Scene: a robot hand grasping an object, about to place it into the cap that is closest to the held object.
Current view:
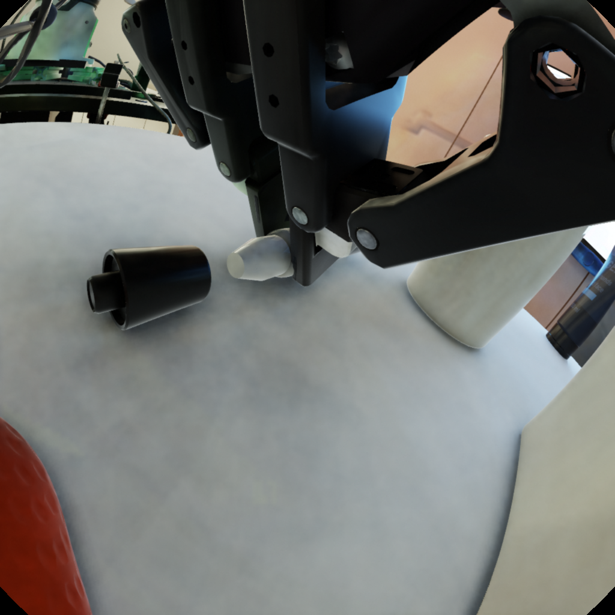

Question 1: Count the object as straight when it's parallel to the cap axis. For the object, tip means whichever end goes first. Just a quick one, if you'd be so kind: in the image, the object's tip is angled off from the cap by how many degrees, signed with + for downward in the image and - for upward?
+5°
